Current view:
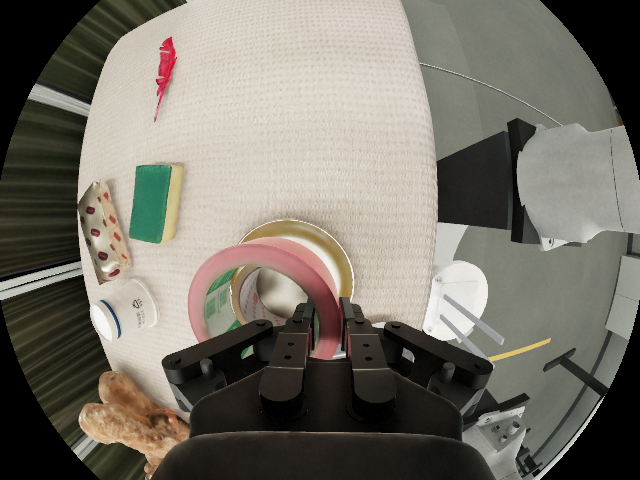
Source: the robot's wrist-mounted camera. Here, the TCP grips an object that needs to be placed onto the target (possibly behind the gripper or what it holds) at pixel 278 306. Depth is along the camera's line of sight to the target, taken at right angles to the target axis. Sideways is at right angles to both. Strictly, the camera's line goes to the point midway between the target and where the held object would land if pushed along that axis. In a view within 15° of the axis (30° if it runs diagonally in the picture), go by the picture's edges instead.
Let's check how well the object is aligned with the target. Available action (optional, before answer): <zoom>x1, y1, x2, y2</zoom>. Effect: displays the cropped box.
<zoom>170, 140, 370, 340</zoom>
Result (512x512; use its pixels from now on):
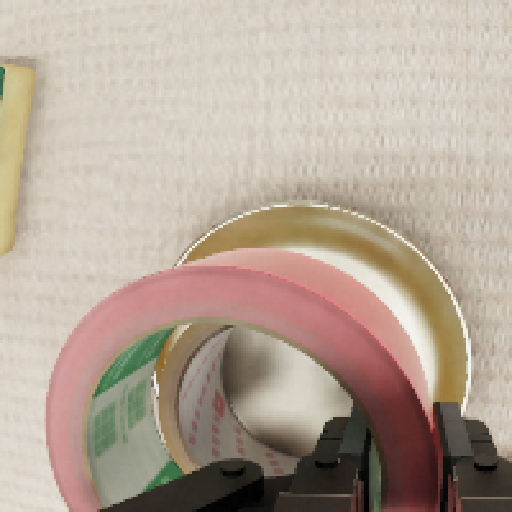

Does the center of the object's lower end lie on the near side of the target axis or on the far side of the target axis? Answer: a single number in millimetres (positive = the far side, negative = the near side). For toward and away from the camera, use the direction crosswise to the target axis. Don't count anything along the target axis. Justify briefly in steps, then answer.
Leading end at [264, 412], target at [278, 425]
Gap along the axis ≈ 19.3 mm
Pushed straight on, it lands at [278, 391]
Its miss has a component of 29.4 px to the near side
Scale that way ≈ 2.6 px/mm
Offset = 29.4 / 2.6 = 11.3 mm
Answer: -11.3

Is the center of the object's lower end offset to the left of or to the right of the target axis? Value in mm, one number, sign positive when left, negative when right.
+6.3
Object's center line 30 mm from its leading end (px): [238, 452]
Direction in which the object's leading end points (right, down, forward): [0.03, -0.10, 0.99]
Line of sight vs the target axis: 27 deg
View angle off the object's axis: 25 deg
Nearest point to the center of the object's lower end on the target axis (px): [265, 449]
